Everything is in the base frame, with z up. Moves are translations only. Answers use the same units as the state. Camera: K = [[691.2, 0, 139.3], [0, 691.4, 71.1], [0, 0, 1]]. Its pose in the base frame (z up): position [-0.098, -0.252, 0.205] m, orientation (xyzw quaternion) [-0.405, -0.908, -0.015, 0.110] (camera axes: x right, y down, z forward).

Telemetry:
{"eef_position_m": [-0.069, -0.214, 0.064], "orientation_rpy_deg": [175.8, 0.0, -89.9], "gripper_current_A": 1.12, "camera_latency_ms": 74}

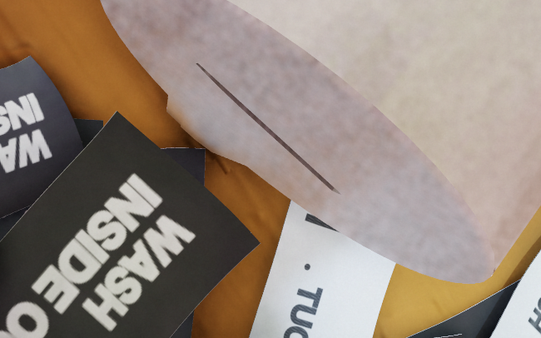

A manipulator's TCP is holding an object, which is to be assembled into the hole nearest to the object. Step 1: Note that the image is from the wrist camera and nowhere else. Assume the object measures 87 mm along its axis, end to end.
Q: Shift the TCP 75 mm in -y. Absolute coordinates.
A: [-0.069, -0.289, 0.064]
